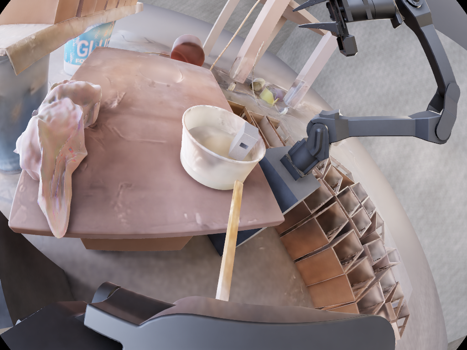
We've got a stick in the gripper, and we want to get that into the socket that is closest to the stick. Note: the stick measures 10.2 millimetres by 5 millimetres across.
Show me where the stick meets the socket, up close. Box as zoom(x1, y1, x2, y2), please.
zoom(190, 130, 290, 230)
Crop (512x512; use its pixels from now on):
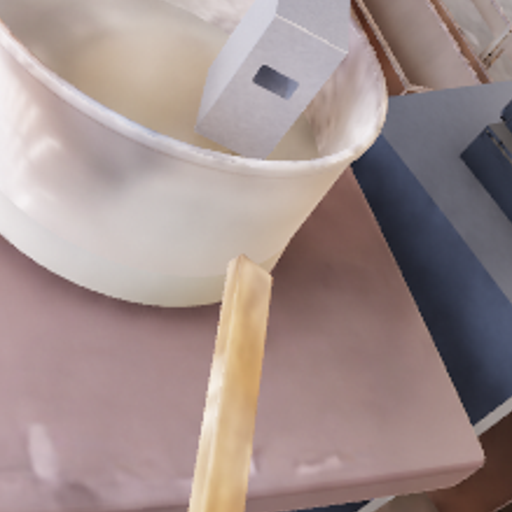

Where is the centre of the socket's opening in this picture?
(275, 82)

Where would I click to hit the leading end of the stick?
(250, 268)

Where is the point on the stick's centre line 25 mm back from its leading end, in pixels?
(239, 351)

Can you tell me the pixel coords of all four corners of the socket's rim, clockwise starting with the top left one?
(263, 63), (300, 83), (287, 100), (250, 81)

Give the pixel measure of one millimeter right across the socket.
3.5

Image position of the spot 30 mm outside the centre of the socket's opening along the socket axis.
(266, 147)

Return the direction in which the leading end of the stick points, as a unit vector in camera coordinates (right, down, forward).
[0.12, -0.67, 0.73]

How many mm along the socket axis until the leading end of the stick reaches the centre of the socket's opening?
74.9 mm

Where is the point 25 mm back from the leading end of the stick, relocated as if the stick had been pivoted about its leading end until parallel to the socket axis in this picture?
(238, 352)

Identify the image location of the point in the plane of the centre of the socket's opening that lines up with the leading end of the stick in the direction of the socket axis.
(276, 82)

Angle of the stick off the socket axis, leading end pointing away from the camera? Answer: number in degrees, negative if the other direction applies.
1

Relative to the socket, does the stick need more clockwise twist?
No.

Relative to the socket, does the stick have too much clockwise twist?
Yes.

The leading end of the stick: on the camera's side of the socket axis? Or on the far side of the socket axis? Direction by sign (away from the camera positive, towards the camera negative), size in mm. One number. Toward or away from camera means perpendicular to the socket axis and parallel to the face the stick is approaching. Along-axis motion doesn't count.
0.0
